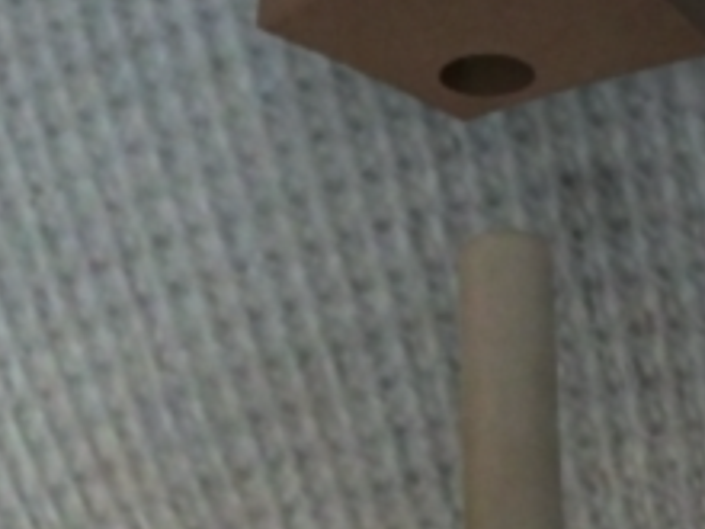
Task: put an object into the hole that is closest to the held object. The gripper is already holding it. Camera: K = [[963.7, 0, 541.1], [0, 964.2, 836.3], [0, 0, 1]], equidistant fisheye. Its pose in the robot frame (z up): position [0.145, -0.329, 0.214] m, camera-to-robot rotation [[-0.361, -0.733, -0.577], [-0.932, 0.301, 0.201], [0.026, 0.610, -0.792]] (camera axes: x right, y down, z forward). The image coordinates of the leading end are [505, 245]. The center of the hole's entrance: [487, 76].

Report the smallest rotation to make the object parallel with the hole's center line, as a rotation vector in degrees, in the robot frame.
[-3, -8, -1]
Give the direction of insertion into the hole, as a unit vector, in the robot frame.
[0.87, -0.33, -0.37]
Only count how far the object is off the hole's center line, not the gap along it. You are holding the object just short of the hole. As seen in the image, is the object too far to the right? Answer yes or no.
Yes
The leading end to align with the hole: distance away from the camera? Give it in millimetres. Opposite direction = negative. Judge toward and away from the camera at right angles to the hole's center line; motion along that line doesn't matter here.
0.9
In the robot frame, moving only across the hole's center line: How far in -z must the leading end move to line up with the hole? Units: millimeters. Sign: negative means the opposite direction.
0.8
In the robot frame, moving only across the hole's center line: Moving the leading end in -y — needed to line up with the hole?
no
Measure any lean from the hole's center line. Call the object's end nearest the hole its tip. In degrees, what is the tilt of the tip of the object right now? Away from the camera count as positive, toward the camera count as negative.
+9°
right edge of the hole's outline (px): [536, 75]
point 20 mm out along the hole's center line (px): [487, 171]
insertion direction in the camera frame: [-0.02, -0.96, -0.27]
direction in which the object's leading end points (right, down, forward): [-0.03, -0.99, -0.12]
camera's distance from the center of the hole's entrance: 18.5 cm
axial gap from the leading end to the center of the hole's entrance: 34.6 mm
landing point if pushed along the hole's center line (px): [503, 73]
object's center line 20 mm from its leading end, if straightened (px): [507, 355]
